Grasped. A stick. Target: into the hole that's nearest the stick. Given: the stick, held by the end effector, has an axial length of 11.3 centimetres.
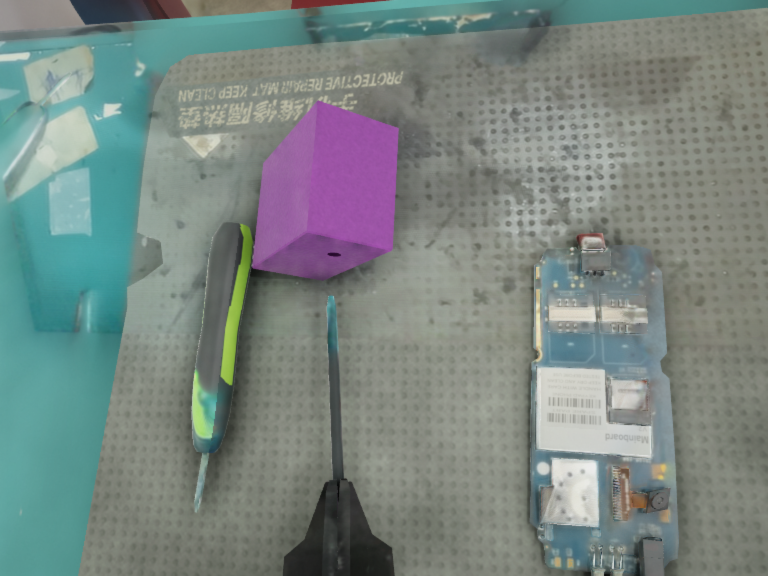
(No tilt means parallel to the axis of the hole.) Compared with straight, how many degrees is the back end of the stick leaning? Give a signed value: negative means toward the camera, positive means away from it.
-6°
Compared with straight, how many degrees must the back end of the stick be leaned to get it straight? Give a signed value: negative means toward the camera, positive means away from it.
+6°
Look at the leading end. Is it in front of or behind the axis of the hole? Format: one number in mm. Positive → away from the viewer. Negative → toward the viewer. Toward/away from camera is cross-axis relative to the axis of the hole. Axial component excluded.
8
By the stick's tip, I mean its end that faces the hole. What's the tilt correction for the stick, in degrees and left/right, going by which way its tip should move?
6° right
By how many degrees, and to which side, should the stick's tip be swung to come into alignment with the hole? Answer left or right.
6 degrees, right
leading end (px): (331, 296)
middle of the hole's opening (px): (334, 254)
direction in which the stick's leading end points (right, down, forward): [-0.07, -0.95, 0.32]
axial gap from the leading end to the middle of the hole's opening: 13 mm
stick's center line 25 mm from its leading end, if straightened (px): (325, 366)
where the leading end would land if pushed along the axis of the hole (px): (333, 260)
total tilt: 9°
